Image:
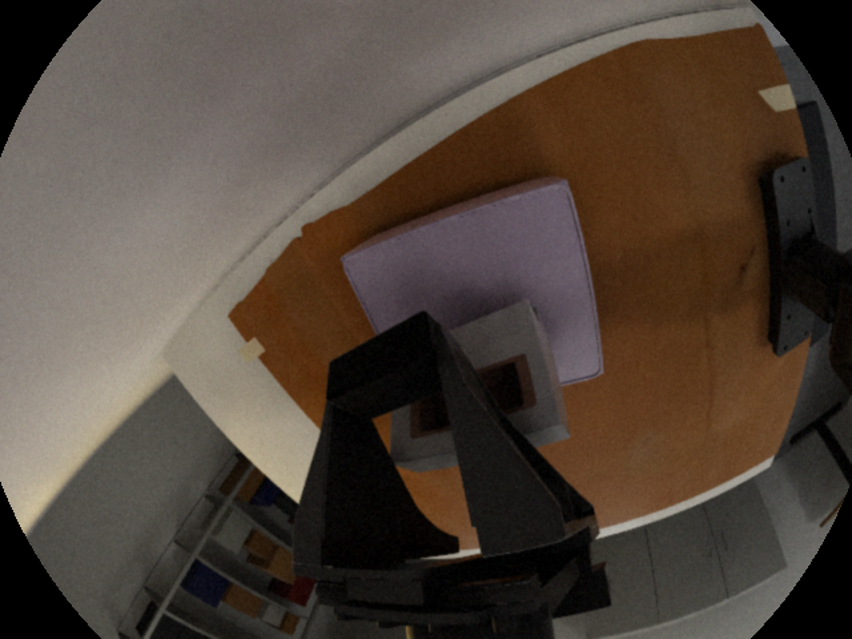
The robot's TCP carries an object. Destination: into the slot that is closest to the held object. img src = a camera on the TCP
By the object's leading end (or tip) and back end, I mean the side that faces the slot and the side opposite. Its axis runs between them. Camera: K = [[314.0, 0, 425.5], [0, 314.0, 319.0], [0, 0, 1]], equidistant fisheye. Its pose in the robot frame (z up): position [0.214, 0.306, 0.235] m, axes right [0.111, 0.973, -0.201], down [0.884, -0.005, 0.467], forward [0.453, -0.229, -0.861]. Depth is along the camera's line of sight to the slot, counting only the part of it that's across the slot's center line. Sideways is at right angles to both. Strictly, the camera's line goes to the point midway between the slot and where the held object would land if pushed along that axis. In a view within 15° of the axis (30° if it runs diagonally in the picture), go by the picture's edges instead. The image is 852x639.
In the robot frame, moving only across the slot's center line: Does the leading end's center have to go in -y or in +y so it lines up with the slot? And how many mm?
+y, 12.2 mm
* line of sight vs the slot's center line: 35°

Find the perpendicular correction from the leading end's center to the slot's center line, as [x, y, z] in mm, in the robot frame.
[-5.3, 12.2, 0.5]

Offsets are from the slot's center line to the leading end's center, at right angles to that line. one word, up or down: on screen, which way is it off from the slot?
down

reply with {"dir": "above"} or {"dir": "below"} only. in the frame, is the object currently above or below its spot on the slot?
{"dir": "below"}
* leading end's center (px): (411, 384)
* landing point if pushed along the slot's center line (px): (441, 405)

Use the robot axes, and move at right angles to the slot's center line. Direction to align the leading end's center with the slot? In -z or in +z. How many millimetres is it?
+z, 0.5 mm

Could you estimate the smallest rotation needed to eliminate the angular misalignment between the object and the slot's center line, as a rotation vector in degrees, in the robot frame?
[0, 0, -1]
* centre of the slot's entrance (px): (466, 398)

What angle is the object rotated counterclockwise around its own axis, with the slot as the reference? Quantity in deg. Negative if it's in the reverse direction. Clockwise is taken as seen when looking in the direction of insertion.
5

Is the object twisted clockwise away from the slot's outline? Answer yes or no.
No
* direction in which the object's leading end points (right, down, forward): [0.55, 0.53, 0.65]
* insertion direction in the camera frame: [0.54, 0.54, 0.65]
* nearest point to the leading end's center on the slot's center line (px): (438, 376)

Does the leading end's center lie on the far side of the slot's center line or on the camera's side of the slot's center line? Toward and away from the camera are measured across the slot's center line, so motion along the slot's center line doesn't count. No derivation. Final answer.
far side
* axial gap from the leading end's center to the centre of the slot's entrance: 25.9 mm
